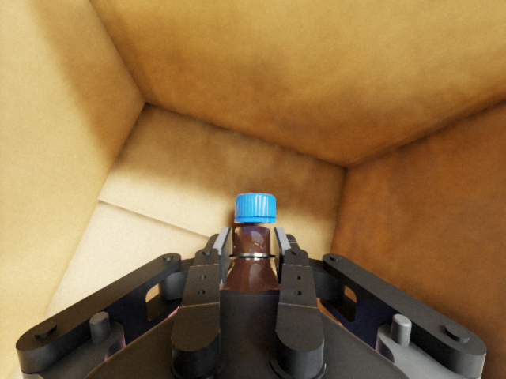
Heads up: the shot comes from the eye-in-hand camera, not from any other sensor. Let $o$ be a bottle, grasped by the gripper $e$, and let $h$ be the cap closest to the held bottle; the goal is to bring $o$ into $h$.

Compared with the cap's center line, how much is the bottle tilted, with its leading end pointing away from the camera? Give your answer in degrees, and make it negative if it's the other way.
12.3
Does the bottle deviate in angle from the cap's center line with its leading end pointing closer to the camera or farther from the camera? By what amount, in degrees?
12.3 degrees farther
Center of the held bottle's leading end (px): [252, 229]
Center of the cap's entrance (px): [255, 222]
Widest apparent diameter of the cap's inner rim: 36 px
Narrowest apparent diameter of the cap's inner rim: 1 px
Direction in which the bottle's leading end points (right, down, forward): [0.01, -0.92, 0.40]
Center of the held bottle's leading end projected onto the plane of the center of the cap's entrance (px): [252, 222]
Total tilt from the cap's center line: 12.3 degrees
